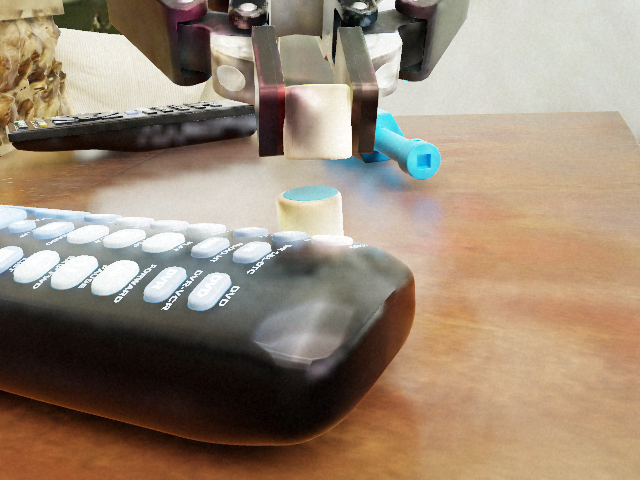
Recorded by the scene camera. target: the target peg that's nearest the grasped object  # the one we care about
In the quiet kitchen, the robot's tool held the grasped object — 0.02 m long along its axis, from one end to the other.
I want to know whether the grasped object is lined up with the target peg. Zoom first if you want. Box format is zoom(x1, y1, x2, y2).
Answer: zoom(240, 70, 410, 240)
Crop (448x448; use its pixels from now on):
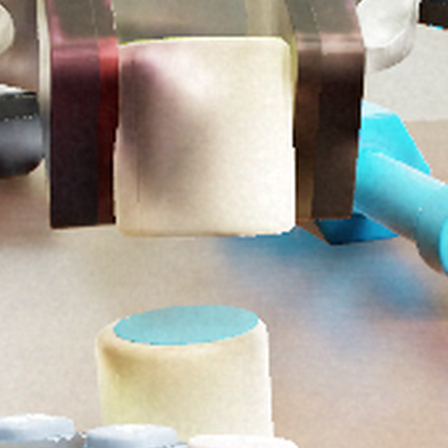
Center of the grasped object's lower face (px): [205, 233]
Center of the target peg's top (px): [179, 325]
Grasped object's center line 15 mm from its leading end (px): [201, 86]
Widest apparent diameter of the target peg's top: 171 px
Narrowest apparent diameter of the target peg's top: 44 px
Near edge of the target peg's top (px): [180, 348]
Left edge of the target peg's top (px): [93, 331]
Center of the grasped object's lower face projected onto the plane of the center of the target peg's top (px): [212, 325]
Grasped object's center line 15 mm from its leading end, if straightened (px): [195, 87]
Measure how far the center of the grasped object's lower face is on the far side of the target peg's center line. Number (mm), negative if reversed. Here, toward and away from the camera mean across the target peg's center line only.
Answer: -1.1
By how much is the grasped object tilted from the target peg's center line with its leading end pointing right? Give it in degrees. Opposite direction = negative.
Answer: -2
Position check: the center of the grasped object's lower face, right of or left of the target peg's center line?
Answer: Right
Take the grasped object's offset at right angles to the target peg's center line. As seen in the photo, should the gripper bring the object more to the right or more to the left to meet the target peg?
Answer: It should bring it more to the left.
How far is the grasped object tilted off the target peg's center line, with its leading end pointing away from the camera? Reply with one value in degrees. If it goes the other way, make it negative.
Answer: -10
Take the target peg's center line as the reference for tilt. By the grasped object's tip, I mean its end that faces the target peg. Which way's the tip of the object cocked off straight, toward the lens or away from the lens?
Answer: Toward
